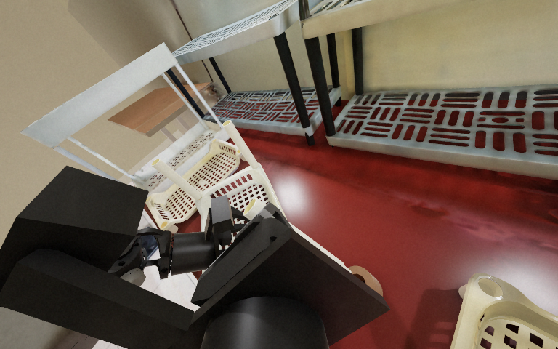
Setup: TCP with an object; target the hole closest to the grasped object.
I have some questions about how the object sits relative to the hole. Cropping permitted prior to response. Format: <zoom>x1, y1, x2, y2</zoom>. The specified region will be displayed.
<zoom>310, 230, 410, 330</zoom>
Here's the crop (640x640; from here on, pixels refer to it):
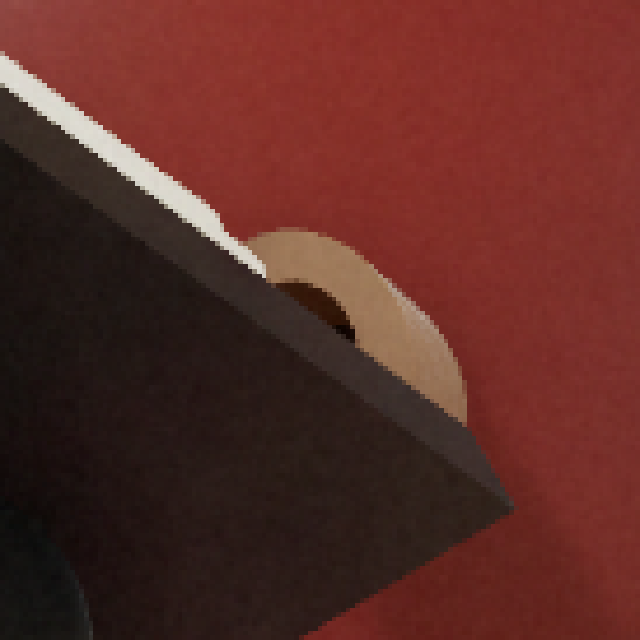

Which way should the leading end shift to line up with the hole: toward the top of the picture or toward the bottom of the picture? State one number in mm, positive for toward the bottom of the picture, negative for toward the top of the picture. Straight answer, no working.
+1.8

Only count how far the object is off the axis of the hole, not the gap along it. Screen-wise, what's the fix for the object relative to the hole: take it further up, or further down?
Take it further down on the screen.

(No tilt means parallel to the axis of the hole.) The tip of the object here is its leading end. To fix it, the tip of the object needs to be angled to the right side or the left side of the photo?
It needs to be angled to the left side.

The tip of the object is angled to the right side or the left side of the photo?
It is angled to the right side.

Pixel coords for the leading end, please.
[231, 289]

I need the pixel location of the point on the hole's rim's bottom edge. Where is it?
[318, 400]

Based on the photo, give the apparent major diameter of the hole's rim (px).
126

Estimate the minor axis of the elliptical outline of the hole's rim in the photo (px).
104

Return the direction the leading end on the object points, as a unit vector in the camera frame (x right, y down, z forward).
[0.74, 0.61, 0.27]

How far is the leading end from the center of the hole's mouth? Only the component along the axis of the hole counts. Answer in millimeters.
29.2 mm

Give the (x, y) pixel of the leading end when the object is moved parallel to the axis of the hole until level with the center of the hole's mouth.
[288, 330]

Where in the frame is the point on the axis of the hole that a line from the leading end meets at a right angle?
[244, 298]
